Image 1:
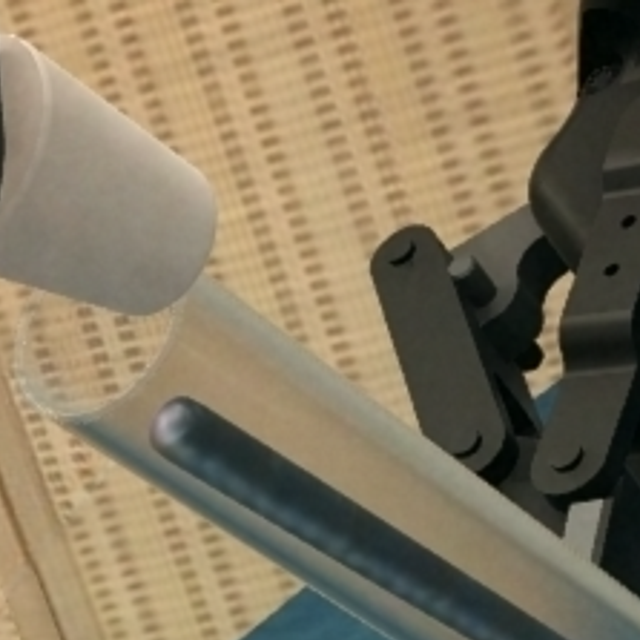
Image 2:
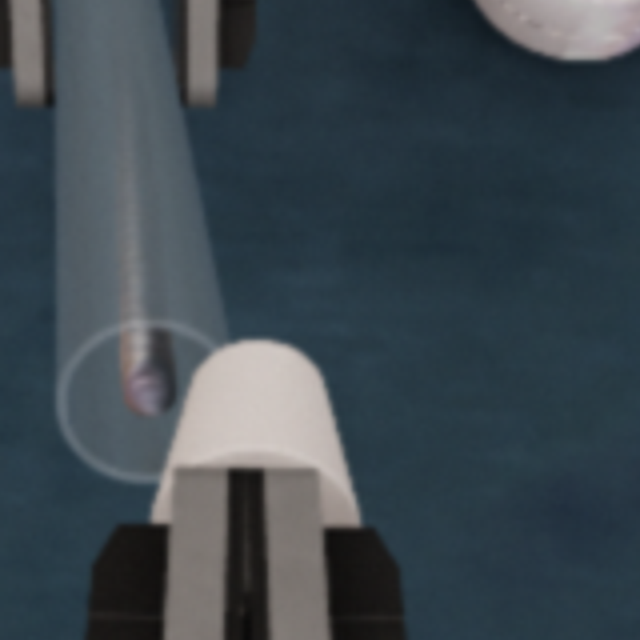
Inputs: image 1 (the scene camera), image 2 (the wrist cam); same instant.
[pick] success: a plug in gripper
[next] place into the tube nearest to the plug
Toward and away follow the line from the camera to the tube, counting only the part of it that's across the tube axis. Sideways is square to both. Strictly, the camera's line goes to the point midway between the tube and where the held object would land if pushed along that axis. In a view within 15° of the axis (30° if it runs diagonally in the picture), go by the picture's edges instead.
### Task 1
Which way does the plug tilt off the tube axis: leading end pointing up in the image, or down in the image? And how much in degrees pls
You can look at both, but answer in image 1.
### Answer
up, 8 degrees
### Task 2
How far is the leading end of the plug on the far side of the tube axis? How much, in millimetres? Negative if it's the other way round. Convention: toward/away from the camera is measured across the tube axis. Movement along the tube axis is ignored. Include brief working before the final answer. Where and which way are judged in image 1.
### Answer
Image 1: leading end at [162, 242], tube at [94, 322]
Image 2: leading end at [257, 396], tube at [149, 405]
Let g be the gap along the axis, d the offset away from image 1's camera, and s the offset downward in image 1
s ≈ -10.0 mm
In image 1 it looks -0.9 mm out along the axis: 0.74 g + 0.67 d + 0.02 s = -0.9
In image 2 it looks 0.4 mm out along the axis: 0.46 g - 0.62 d + 0.64 s = 0.4
Solving: g = 5.4 mm, d = -7.0 mm
So: -7.0
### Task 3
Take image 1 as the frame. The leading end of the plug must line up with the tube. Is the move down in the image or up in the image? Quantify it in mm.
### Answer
down, 10.0 mm
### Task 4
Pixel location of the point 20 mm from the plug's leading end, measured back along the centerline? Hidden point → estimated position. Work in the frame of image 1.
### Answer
[10, 166]
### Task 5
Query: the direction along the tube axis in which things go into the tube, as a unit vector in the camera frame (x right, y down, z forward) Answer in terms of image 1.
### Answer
[0.59, 0.34, 0.73]
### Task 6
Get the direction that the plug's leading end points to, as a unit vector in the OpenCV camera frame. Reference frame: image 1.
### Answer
[0.69, 0.23, 0.69]
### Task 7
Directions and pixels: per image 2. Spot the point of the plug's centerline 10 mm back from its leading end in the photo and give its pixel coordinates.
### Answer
[256, 447]
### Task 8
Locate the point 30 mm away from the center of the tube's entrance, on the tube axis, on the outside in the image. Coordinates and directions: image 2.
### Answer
[165, 543]
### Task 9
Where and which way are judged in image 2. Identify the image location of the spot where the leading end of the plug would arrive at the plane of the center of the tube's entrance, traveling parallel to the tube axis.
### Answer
[252, 375]
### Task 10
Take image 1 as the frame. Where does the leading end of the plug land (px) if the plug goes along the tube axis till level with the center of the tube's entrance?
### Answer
[195, 268]
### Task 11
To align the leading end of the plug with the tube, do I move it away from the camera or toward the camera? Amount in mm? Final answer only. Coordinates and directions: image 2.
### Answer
away, 1.5 mm
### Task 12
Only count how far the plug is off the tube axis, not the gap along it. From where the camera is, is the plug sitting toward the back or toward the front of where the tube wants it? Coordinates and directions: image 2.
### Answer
front
